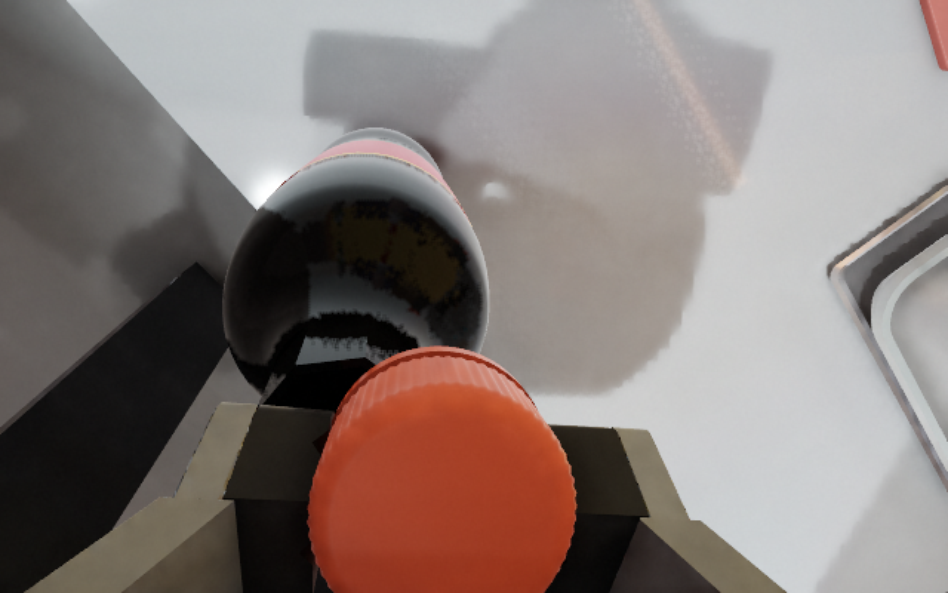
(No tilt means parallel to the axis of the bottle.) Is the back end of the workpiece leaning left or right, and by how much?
Left, 2°
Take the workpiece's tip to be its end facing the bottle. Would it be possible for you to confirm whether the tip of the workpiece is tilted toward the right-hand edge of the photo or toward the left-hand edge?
It is tilted toward the right-hand edge.
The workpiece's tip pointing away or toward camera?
away
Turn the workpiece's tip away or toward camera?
toward
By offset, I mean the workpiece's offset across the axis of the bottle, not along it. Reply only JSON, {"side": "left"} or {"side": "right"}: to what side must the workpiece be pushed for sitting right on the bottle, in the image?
{"side": "left"}
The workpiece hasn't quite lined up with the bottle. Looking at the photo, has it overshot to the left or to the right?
It has overshot to the right.
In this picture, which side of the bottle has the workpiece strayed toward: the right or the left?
It has strayed toward the right.
